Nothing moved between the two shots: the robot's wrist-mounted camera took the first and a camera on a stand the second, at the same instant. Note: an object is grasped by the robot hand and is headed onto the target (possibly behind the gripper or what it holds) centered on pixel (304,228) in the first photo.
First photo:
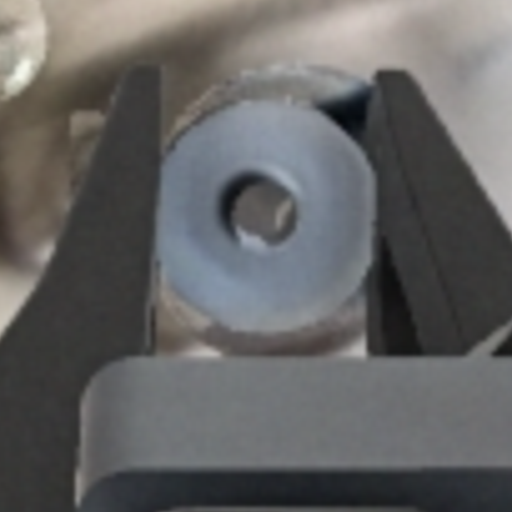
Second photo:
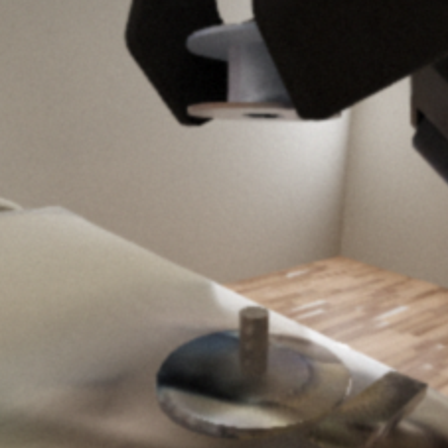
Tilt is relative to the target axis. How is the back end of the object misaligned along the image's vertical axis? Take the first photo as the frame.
Tilted down

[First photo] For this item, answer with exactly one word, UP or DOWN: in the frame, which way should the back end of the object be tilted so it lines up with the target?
UP

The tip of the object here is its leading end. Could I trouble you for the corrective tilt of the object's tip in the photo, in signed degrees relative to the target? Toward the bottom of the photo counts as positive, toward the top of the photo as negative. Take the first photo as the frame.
+4°

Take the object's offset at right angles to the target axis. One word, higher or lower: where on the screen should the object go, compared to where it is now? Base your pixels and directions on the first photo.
lower

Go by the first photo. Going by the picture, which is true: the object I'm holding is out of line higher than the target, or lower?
higher

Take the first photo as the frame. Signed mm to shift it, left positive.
-6.0 mm

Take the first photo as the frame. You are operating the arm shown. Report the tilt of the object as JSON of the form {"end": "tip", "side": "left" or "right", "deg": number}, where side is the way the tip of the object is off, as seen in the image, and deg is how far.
{"end": "tip", "side": "left", "deg": 2}

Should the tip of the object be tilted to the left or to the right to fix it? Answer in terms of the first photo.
The tip should be tilted to the right.

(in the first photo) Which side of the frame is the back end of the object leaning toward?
Right
